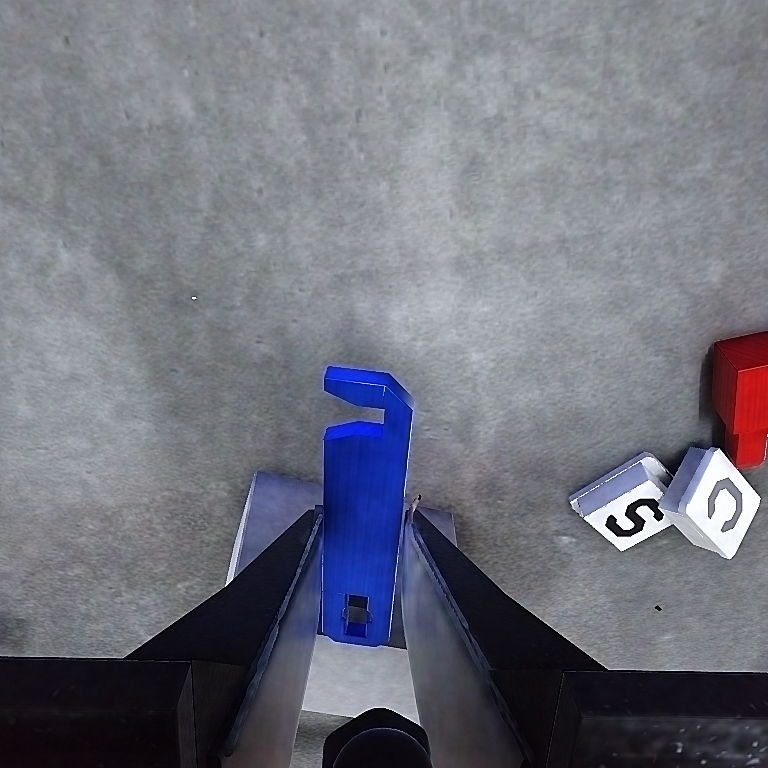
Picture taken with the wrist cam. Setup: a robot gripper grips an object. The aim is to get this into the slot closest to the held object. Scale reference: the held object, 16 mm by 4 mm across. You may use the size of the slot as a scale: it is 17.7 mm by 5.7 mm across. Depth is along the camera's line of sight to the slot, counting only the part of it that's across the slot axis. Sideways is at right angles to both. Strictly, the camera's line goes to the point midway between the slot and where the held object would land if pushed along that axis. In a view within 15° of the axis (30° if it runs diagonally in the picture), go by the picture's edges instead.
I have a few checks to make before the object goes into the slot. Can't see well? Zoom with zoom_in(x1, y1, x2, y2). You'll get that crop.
zoom_in(290, 450, 600, 760)
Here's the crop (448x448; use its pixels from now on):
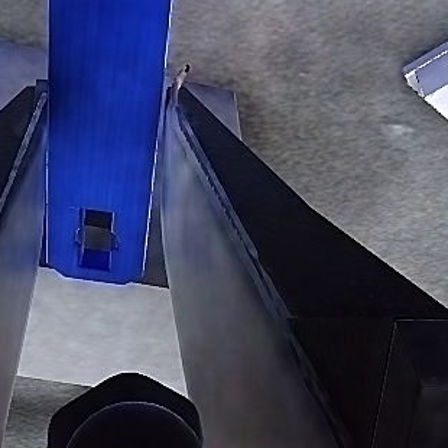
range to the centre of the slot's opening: 18.4 cm
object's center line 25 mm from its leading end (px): (101, 174)
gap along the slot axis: 6.3 mm
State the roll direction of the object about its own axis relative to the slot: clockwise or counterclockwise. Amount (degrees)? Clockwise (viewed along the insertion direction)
8° clockwise
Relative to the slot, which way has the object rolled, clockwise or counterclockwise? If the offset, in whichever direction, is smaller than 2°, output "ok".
clockwise
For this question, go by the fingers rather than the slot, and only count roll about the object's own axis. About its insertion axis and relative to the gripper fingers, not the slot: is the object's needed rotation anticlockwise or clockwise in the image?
anticlockwise
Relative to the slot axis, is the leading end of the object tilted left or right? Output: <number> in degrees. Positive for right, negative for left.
14
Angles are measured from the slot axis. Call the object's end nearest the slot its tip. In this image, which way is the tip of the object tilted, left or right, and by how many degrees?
Right, 14 degrees
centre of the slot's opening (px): (88, 212)
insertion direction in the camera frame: [-0.31, 0.77, 0.56]
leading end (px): (95, 271)
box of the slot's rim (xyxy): [41, 190, 134, 233]
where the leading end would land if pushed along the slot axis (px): (85, 292)
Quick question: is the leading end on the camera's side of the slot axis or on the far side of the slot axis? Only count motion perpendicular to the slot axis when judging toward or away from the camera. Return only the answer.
camera's side
